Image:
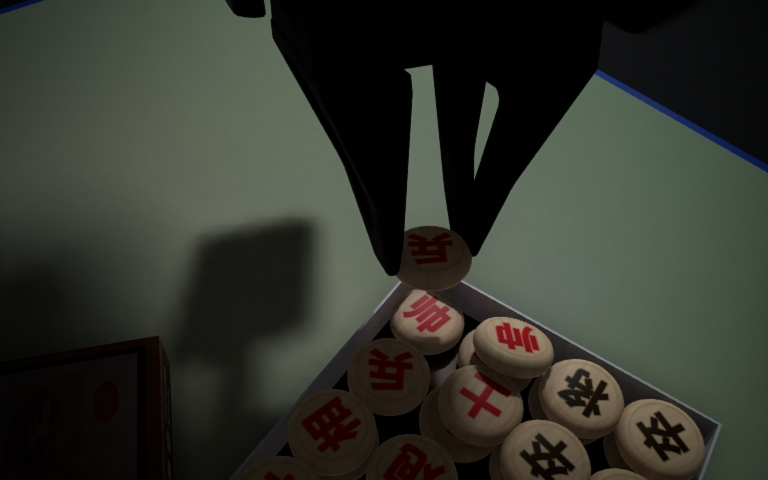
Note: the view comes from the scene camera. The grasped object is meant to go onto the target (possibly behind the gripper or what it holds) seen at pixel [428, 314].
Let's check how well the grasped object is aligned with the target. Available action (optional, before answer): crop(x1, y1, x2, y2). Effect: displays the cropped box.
crop(320, 150, 520, 350)
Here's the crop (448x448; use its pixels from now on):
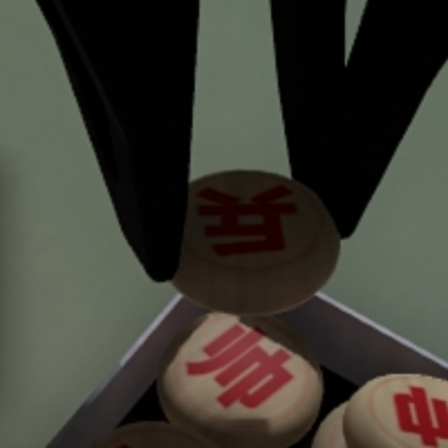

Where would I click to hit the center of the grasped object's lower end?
[245, 261]

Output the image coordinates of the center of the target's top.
[242, 368]

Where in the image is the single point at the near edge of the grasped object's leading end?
[232, 321]

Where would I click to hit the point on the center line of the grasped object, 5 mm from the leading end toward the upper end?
[246, 235]

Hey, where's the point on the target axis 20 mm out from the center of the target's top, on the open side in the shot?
[256, 292]

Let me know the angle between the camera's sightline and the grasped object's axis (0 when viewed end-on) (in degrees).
48

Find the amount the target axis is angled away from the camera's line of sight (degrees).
35

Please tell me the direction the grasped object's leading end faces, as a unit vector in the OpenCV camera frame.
[0.00, 0.76, 0.65]

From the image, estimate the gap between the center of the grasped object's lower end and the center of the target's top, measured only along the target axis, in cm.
2.69

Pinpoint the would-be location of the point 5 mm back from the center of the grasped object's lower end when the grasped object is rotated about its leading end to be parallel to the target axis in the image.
[248, 239]

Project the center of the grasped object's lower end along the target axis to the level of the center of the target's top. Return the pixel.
[227, 365]

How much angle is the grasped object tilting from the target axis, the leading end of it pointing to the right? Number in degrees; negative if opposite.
5

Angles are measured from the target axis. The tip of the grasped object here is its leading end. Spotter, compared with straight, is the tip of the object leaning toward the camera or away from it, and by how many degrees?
Toward the camera, 8°
